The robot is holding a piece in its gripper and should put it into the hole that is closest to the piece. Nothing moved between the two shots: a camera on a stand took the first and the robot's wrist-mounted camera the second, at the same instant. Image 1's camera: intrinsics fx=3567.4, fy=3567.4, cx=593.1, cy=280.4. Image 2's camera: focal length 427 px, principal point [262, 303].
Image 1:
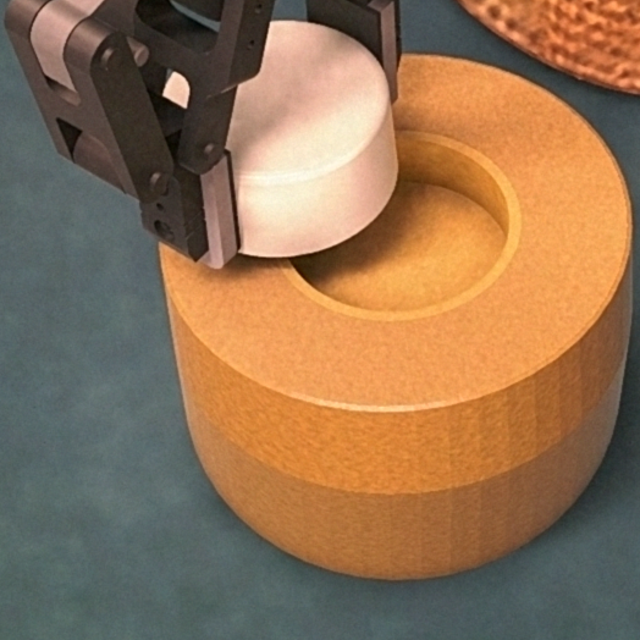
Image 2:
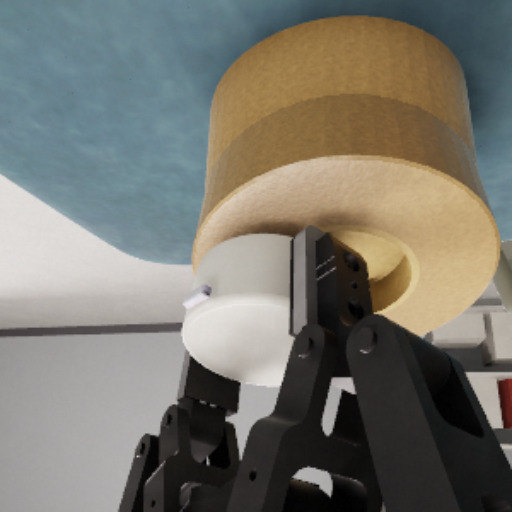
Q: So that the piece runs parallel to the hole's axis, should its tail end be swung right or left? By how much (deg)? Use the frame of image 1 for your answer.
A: right, 2 deg
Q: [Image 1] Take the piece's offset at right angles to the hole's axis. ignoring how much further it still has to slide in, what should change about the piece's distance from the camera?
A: make it closer
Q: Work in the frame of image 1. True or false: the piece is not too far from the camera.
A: False
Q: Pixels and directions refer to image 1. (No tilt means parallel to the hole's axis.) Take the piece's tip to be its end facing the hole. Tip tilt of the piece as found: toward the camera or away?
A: As found, the tip is tilted 2° toward the camera.
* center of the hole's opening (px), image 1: [395, 223]
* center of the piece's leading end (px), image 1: [285, 175]
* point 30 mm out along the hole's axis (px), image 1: [389, 140]
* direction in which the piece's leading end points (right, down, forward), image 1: [0.04, 0.67, 0.74]
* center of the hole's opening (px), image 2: [337, 281]
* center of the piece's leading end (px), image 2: [270, 287]
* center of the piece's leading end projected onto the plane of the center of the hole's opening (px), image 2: [271, 265]
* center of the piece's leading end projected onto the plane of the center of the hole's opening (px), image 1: [289, 204]
